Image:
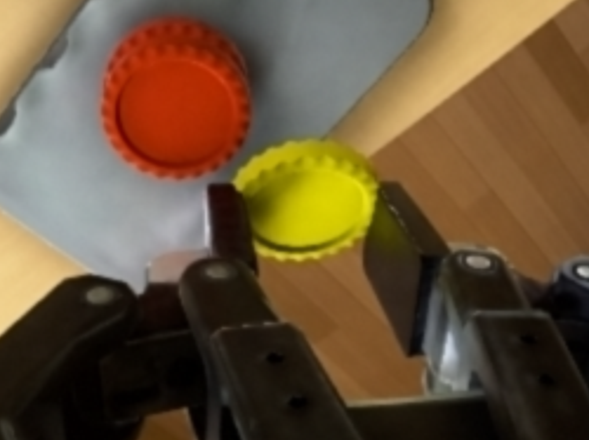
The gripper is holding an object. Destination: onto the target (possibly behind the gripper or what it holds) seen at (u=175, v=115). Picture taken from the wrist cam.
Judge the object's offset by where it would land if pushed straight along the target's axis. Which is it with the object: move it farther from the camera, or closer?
Move it closer to the camera, 15.6 mm.

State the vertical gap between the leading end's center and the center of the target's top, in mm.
8.2 mm

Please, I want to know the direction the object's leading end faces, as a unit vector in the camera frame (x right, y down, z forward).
[-0.06, -0.67, 0.74]

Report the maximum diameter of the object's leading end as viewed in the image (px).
151 px

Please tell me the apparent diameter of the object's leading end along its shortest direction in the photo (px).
101 px

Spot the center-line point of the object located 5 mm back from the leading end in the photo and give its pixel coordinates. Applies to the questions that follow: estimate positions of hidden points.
(306, 210)

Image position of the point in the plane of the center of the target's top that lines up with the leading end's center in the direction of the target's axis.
(299, 173)

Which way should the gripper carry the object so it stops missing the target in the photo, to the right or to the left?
It should carry it to the left.

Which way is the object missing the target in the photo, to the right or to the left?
It's missing it to the right.

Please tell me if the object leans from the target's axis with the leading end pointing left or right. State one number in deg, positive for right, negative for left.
-3

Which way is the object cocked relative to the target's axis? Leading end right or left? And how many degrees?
Left, 3 degrees

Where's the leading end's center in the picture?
(303, 192)

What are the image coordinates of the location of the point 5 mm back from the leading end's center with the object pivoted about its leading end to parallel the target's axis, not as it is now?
(305, 205)

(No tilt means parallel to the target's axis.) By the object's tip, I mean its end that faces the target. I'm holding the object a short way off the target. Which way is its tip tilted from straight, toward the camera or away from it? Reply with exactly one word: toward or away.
toward

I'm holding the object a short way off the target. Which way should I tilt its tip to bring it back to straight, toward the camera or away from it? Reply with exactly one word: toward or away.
away
